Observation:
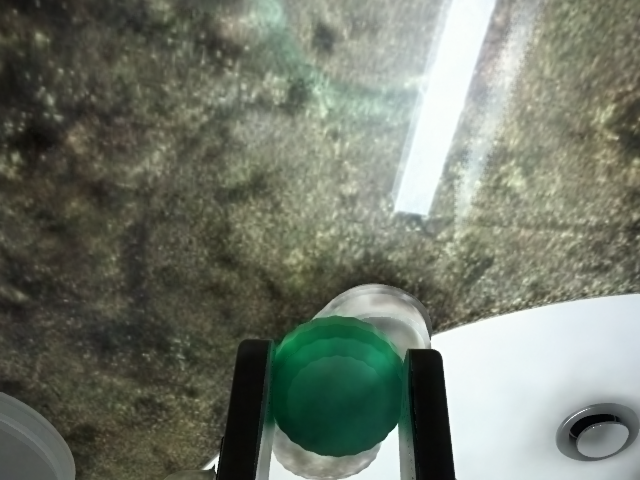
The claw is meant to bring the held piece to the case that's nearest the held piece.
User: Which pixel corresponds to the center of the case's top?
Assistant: (376, 356)

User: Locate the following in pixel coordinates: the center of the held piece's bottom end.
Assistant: (336, 379)

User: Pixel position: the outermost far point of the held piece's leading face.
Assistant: (343, 439)

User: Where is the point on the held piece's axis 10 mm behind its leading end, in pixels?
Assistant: (337, 401)

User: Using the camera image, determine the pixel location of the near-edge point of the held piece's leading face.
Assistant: (328, 314)

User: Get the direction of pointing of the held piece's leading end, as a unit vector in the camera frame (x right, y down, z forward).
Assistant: [0.01, -0.24, 0.97]

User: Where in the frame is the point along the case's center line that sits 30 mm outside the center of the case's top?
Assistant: (392, 460)

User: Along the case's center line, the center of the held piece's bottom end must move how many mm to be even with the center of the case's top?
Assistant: 7.4 mm

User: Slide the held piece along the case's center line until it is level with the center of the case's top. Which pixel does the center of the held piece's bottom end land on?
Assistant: (335, 357)

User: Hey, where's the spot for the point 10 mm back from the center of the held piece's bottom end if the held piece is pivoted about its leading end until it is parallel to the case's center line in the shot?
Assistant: (338, 412)

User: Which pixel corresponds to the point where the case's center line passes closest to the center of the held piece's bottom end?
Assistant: (379, 377)

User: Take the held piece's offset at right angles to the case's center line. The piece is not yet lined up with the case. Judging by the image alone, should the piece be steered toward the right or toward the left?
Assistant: Toward the right

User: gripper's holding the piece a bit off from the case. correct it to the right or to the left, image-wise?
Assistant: to the right

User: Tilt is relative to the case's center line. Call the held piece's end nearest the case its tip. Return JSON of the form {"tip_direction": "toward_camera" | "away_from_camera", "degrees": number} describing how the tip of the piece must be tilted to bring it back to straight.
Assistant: {"tip_direction": "toward_camera", "degrees": 16}

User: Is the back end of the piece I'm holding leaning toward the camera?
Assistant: Yes.
